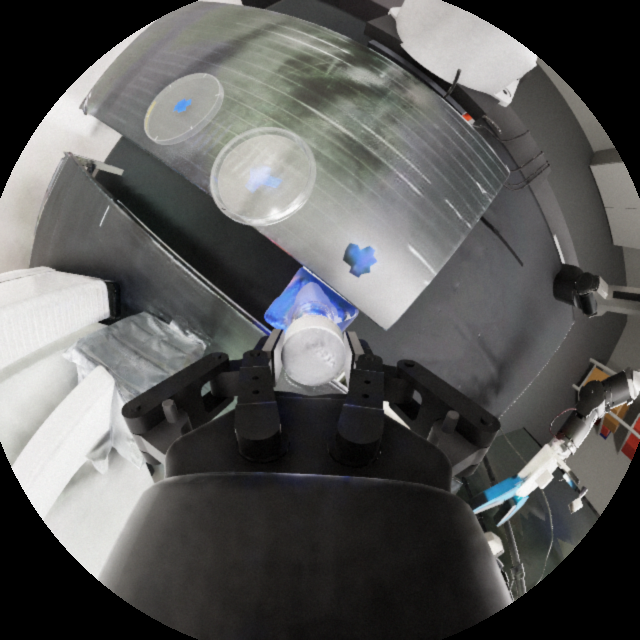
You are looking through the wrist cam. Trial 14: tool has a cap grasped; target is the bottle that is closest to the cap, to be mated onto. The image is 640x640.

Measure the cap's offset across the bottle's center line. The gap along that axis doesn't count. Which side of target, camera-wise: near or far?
Near.
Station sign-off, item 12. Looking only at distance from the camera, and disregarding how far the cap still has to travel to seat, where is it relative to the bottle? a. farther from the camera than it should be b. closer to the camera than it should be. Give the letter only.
b
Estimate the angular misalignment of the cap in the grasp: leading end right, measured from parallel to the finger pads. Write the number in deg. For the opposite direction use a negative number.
-1
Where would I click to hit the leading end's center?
(313,343)
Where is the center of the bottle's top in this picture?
(314,332)
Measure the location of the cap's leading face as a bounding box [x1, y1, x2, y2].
[284, 314, 343, 369]
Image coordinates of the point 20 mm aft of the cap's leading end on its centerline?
(313,356)
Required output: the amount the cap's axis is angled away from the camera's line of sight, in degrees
23 deg
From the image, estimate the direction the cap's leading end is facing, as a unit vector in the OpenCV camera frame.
[-0.02, -0.30, 0.95]
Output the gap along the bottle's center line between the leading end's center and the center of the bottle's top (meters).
0.031 m
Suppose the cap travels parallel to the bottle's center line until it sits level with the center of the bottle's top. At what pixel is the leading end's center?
(313,328)
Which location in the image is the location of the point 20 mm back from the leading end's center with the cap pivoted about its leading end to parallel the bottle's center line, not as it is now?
(313,355)
